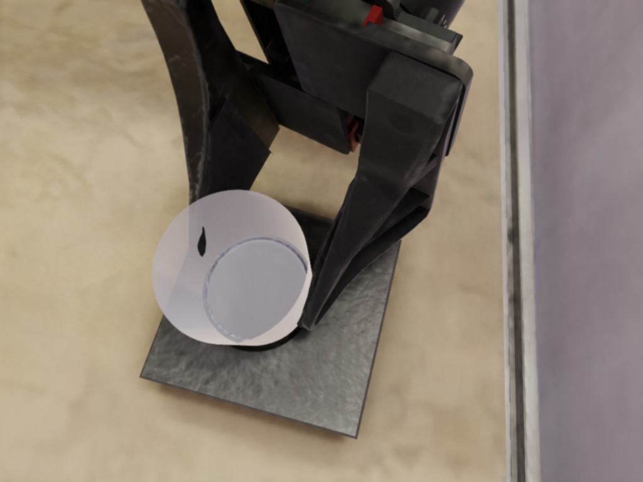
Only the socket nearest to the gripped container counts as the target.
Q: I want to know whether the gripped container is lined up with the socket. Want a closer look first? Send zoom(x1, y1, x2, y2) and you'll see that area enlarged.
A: zoom(120, 200, 360, 440)
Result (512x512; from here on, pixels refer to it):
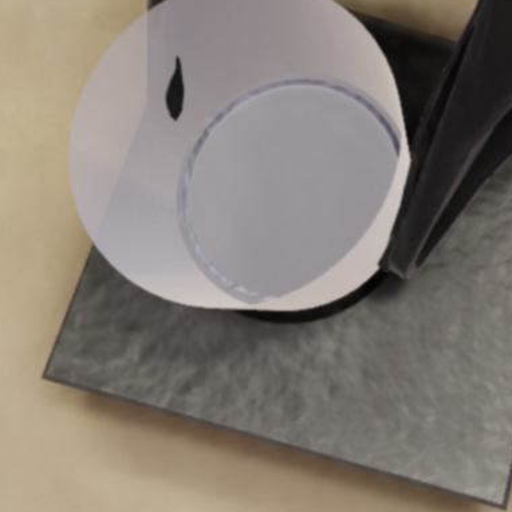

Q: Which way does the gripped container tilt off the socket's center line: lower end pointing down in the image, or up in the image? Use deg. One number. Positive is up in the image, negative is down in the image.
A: -0.5

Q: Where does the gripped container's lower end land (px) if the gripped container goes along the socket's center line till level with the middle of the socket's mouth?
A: [295, 197]

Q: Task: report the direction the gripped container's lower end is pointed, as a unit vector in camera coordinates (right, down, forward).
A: [0.11, 0.31, 0.94]

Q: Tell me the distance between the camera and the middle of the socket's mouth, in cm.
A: 23.1 cm

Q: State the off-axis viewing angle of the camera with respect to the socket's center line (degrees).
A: 11.2°

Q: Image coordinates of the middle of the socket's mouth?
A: [292, 199]

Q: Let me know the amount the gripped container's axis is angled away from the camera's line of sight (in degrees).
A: 18.9°

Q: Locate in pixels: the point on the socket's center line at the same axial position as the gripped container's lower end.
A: [291, 190]

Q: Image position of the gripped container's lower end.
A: [294, 188]

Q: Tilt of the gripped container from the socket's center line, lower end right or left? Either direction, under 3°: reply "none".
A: right

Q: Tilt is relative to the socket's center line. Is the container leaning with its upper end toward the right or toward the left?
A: Its upper end is leaning toward the left.
